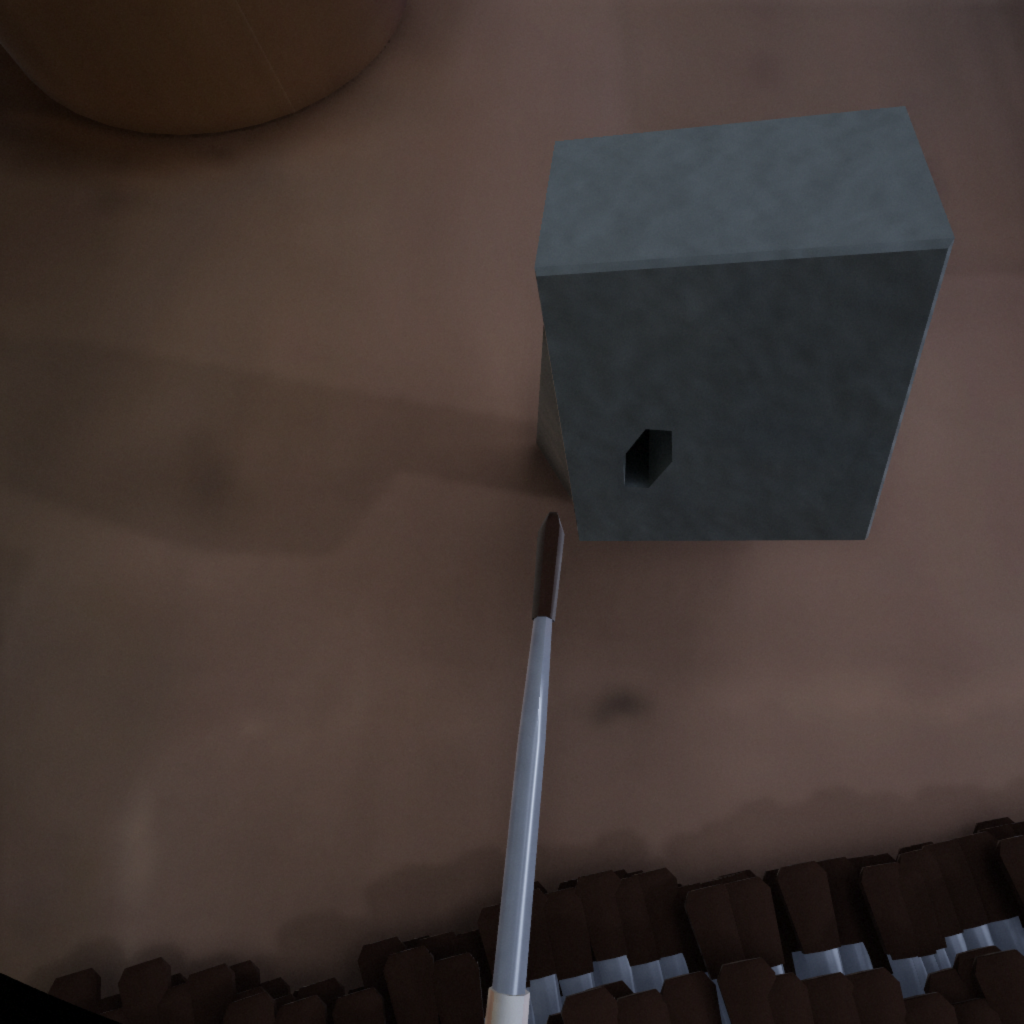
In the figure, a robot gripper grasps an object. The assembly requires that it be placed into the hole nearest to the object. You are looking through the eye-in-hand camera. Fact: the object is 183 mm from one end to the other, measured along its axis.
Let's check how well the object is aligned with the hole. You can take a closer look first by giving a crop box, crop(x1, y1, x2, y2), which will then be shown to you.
crop(300, 260, 930, 890)
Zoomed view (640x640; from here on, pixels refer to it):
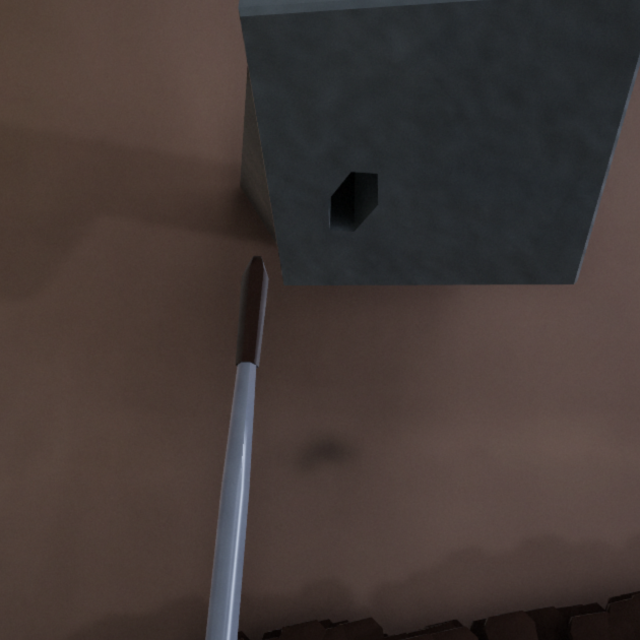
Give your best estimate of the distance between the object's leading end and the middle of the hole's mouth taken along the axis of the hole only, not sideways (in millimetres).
9.0 mm
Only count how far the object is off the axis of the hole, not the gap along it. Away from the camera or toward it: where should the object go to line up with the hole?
Away from it
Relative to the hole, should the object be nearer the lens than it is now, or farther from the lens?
Farther
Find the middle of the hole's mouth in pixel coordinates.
(352, 202)
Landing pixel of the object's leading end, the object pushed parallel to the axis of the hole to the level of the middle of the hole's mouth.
(264, 193)
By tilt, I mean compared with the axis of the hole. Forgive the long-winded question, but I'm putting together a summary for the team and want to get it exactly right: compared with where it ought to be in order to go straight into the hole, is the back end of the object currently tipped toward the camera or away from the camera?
Away
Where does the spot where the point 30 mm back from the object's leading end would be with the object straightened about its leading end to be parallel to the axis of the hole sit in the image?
(222, 583)
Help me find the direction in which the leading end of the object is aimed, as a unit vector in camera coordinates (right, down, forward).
[0.10, -0.95, 0.28]
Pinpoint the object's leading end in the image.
(256, 262)
